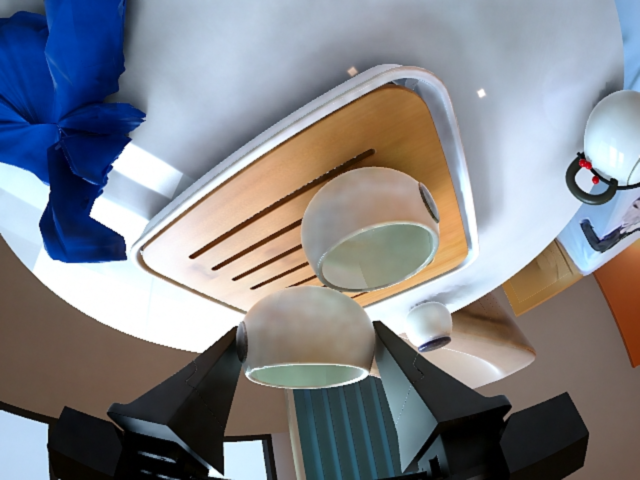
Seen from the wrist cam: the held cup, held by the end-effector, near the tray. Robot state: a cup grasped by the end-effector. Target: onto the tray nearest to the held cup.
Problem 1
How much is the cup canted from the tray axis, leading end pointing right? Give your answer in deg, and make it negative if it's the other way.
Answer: 6
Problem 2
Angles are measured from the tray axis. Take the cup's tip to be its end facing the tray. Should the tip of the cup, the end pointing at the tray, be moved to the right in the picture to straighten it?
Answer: No
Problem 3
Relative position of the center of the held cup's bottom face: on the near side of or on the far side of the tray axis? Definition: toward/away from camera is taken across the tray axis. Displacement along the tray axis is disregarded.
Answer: Near side
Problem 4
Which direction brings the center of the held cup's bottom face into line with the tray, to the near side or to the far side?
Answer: Far side
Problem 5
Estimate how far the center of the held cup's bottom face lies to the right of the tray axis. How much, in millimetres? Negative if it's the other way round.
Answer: -17
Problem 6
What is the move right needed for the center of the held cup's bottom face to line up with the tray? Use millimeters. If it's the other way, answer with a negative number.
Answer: 17
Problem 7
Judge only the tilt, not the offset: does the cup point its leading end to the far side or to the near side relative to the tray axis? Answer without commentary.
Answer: Far side
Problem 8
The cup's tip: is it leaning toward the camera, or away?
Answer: away
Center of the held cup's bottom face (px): (305, 302)
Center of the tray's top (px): (328, 262)
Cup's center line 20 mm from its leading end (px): (306, 338)
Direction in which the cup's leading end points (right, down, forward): [-0.04, -0.77, 0.63]
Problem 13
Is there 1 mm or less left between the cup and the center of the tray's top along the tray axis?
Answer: No
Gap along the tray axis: 40 mm
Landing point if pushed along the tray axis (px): (297, 241)
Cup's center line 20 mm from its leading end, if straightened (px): (311, 338)
